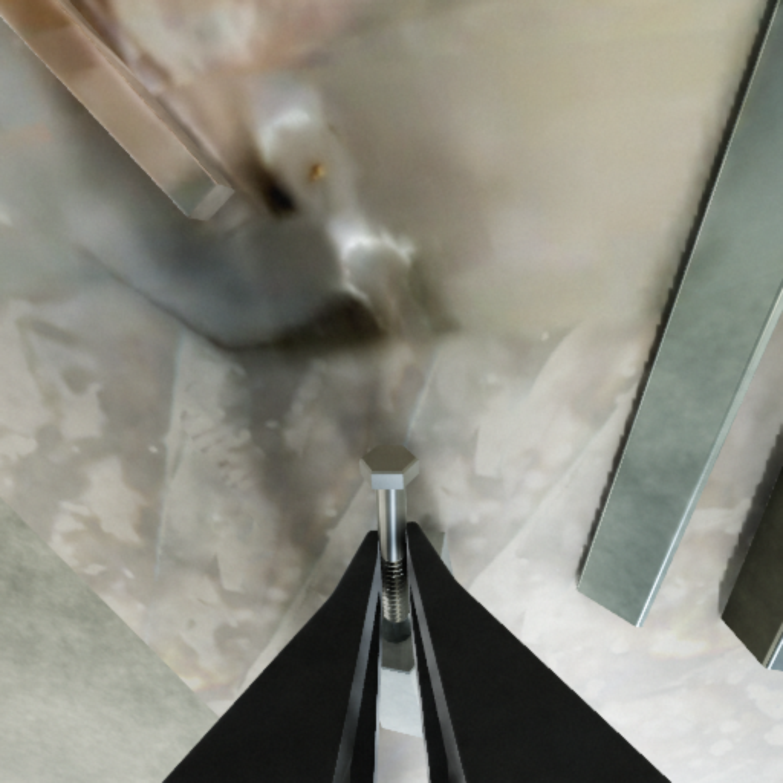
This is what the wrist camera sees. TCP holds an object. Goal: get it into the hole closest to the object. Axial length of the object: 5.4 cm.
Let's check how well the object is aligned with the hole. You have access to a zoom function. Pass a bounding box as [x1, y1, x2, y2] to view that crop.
[310, 510, 470, 670]
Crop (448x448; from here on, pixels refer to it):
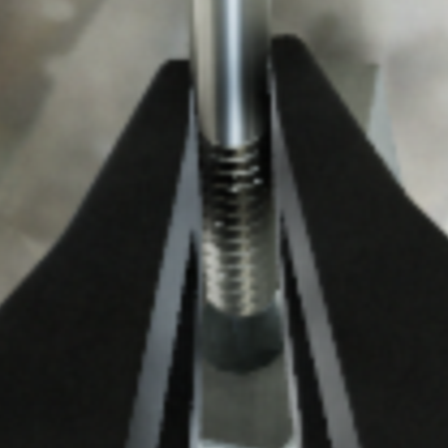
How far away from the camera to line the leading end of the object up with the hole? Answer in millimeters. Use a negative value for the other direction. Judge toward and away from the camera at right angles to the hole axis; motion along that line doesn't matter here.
-1.9
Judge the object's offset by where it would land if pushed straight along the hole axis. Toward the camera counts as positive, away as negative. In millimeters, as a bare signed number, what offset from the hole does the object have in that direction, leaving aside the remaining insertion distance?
-1.9
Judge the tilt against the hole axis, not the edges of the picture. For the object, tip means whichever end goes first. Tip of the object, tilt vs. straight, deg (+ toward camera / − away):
-4°
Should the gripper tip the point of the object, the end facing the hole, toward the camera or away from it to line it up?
Toward the camera
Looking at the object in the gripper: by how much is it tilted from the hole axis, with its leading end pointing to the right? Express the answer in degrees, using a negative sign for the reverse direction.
-9
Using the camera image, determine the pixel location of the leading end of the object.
[241, 288]
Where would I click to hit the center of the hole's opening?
[245, 325]
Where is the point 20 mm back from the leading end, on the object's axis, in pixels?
[234, 147]
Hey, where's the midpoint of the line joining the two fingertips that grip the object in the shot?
[232, 98]
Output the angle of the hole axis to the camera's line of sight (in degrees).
40
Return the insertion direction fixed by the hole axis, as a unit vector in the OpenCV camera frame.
[0.20, 0.92, 0.34]
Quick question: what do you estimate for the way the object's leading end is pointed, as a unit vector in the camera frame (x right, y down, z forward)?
[0.04, 0.93, 0.37]
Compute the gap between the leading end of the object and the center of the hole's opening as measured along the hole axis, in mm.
3.0
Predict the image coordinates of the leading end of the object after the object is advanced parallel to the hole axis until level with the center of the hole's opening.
[247, 308]
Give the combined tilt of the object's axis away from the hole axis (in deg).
10
